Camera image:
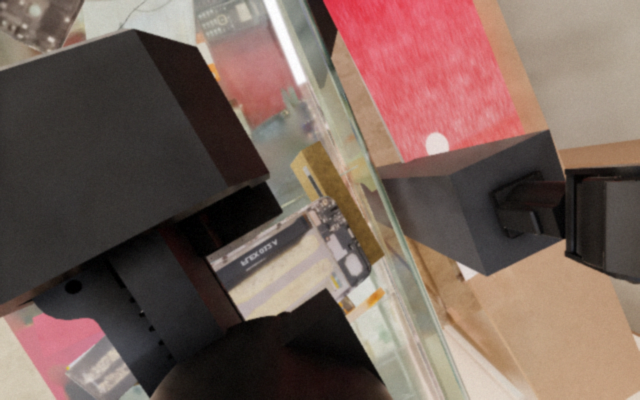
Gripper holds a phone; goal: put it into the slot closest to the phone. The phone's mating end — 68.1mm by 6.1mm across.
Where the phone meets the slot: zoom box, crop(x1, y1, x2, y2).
crop(180, 60, 520, 400)
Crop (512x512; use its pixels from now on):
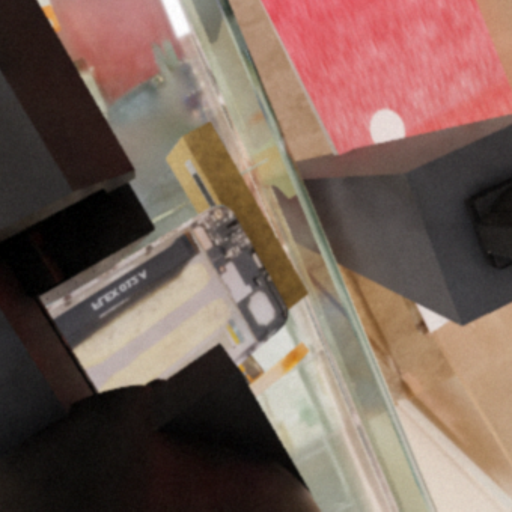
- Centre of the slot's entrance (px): (224, 224)
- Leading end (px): (257, 259)
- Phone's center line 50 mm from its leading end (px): (174, 321)
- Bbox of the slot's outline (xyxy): [192, 172, 256, 275]
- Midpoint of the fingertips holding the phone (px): (136, 348)
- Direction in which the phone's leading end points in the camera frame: [0.79, -0.49, 0.37]
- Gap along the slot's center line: 7.6 mm
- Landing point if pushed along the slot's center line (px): (269, 251)
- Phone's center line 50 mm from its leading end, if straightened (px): (172, 320)

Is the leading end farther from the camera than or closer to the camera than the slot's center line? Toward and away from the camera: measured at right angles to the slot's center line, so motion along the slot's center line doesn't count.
Closer
